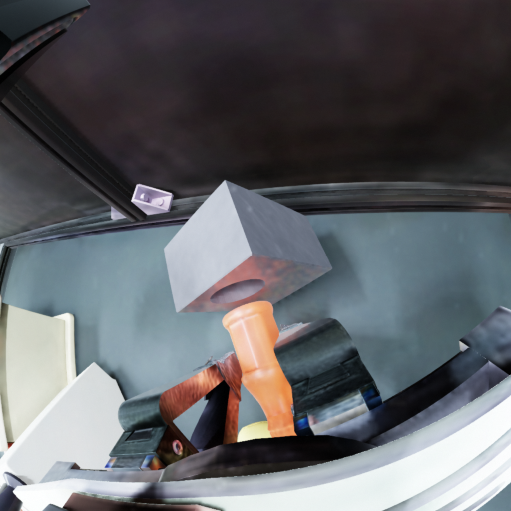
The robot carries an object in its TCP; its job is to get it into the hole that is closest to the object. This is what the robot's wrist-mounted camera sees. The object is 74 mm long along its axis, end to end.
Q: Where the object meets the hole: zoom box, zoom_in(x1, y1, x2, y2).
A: zoom_in(120, 180, 380, 440)
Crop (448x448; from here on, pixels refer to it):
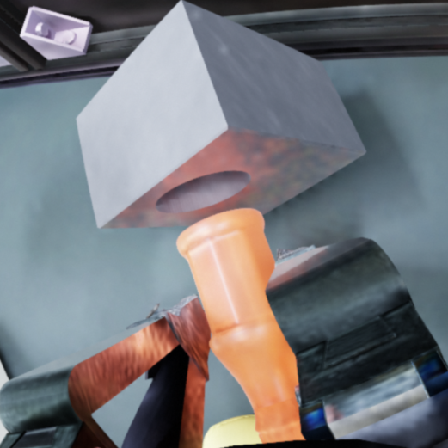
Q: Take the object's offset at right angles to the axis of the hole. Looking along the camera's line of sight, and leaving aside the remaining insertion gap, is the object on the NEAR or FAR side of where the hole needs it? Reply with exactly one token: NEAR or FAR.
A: FAR
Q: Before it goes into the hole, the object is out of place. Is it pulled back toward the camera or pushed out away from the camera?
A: Pushed out
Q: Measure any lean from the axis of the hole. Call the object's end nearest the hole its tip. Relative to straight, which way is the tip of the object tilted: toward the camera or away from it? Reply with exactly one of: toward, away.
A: away
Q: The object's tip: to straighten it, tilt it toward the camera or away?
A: Toward, by 3°.
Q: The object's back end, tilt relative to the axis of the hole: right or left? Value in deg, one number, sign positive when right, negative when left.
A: 1
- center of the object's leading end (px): (218, 226)
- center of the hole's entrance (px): (203, 193)
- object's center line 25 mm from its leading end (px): (243, 296)
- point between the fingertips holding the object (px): (243, 285)
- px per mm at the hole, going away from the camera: 1.0
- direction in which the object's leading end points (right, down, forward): [-0.33, -0.82, 0.47]
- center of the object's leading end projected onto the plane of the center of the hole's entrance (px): (209, 201)
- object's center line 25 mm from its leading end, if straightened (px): (242, 297)
